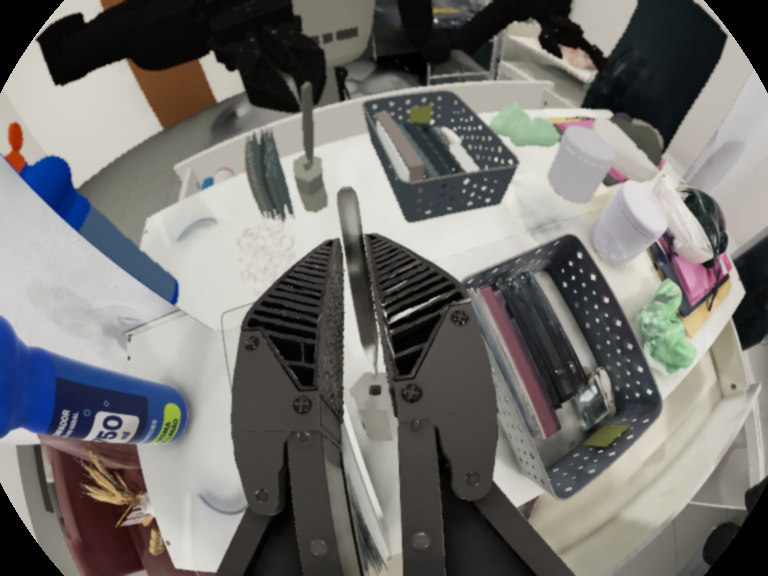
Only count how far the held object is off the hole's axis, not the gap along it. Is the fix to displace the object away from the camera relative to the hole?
No
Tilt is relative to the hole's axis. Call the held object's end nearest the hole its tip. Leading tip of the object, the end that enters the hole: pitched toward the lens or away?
Away
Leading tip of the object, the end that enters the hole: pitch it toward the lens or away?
Toward the lens
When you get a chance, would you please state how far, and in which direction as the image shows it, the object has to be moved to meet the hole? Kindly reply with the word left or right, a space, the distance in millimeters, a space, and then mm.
left 2.3 mm
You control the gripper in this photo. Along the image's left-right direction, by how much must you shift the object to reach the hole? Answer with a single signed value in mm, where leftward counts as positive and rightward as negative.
+2.3 mm
